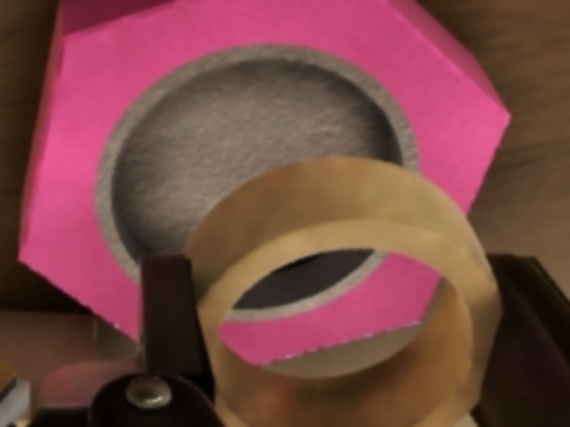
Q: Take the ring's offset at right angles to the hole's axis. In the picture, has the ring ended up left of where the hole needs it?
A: No
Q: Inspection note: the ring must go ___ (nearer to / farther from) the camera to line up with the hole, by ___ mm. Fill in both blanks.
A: Nearer to, 3.6 mm
